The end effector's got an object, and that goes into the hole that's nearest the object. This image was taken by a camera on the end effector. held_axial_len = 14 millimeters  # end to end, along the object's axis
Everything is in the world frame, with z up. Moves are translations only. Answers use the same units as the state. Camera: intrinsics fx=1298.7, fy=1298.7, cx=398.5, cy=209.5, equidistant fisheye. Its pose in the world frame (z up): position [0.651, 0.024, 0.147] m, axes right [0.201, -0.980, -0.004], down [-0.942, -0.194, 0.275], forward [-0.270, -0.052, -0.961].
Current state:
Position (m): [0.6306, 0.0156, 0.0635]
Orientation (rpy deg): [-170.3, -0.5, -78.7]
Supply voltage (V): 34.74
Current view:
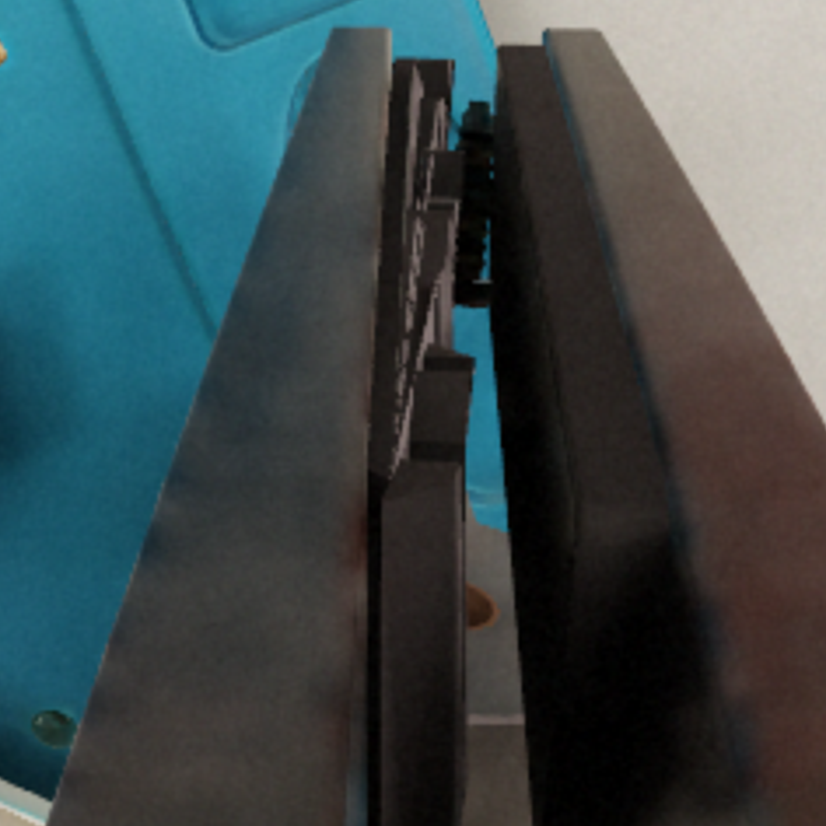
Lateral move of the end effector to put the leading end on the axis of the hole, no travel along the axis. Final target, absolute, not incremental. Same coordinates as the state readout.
[0.6306, 0.0121, 0.0672]
